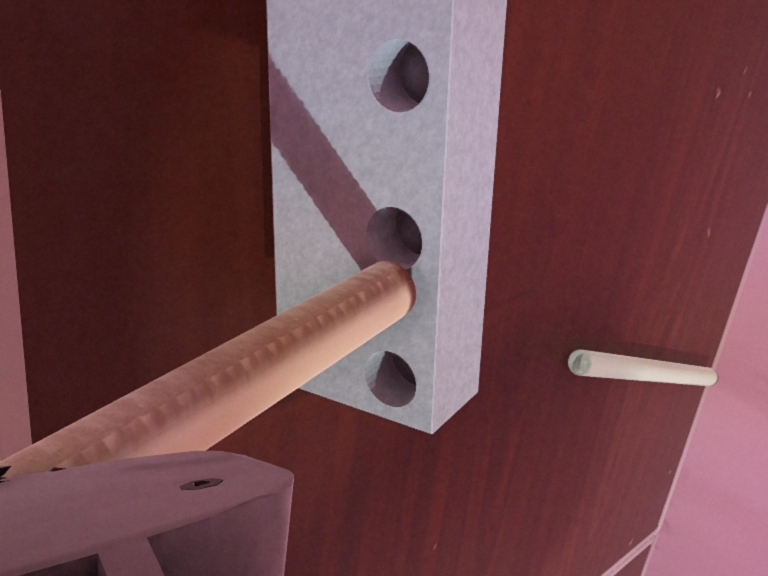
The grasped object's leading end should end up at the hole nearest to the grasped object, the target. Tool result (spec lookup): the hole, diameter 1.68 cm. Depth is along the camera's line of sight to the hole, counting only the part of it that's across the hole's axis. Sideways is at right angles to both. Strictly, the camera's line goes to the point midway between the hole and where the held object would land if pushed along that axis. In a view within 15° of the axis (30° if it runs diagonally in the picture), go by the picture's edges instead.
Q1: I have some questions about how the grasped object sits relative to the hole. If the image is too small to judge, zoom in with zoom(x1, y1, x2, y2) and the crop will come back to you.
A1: zoom(190, 150, 450, 410)
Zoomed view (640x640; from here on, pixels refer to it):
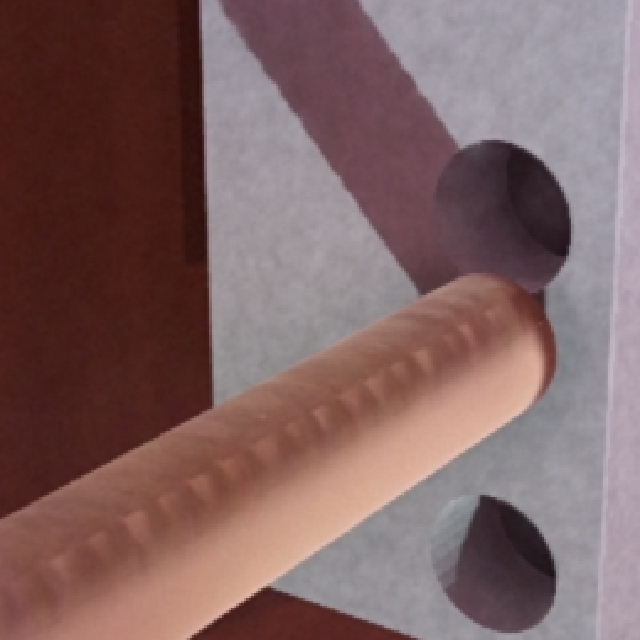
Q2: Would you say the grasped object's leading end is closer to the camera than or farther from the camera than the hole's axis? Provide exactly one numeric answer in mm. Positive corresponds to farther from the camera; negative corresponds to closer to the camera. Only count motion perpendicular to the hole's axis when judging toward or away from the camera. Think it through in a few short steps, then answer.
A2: Leading end at [492, 343], hole at [501, 219]
Gap along the axis ≈ 4.7 mm
Pushed straight in, it lands at [515, 330]
Its miss has a component of 39.0 px farther from the camera
Scale that way ≈ 7.68 px/mm
Offset = 39.0 / 7.68 = 5.1 mm
Answer: 5.1
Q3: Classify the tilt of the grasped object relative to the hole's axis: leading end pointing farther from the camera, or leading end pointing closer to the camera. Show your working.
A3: Leading end at [492, 343]
50 mm back along its center line: [193, 522]
If it were straight, that would be at [177, 521]
The difference has a component of 13.7 px closer to the camera
At about 8.19 px/mm, that's 13.7 / 8.19 = 1.7 mm
Its rear end leans asin(1.7 / 50) = 2° that way, so its leading end points farther from the camera
Answer: Farther
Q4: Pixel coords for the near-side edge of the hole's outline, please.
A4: [561, 186]
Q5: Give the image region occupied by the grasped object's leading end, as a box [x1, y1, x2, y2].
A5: [429, 272, 556, 412]
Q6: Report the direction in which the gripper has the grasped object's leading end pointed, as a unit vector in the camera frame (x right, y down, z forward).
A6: [0.50, -0.30, 0.81]
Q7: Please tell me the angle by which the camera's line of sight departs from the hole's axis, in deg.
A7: 35
